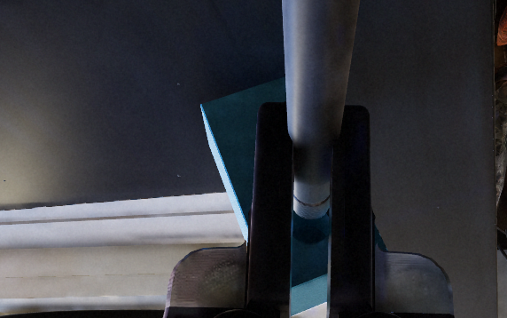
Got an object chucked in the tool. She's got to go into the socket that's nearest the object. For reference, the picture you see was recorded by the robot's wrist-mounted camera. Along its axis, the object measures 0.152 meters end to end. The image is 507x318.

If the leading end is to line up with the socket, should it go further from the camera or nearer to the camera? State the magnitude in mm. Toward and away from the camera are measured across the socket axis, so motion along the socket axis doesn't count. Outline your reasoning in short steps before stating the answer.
Leading end at [310, 202], socket at [309, 223]
Gap along the axis ≈ 5.9 mm
Pushed straight in, it lands at [310, 212]
Its miss has a component of 11.9 px further from the camera
Scale that way ≈ 3.86 px/mm
Offset = 11.9 / 3.86 = 3.1 mm
So: Nearer, 3.1 mm
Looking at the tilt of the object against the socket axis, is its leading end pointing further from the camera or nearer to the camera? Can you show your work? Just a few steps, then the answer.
If it were straight, the object would be seen about 23° from end-on
It's seen about 14° from end-on
Its rear end leans 23 - 14 = 9° nearer to the camera, so its leading end points further from the camera
So: Further
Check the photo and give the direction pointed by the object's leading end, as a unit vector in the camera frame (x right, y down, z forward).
[-0.02, 0.37, 0.93]
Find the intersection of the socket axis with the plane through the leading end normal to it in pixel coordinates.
[309, 214]
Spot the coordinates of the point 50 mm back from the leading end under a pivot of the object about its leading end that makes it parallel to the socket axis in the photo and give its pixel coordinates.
[315, 92]
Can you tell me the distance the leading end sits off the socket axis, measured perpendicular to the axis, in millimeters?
3.1 mm
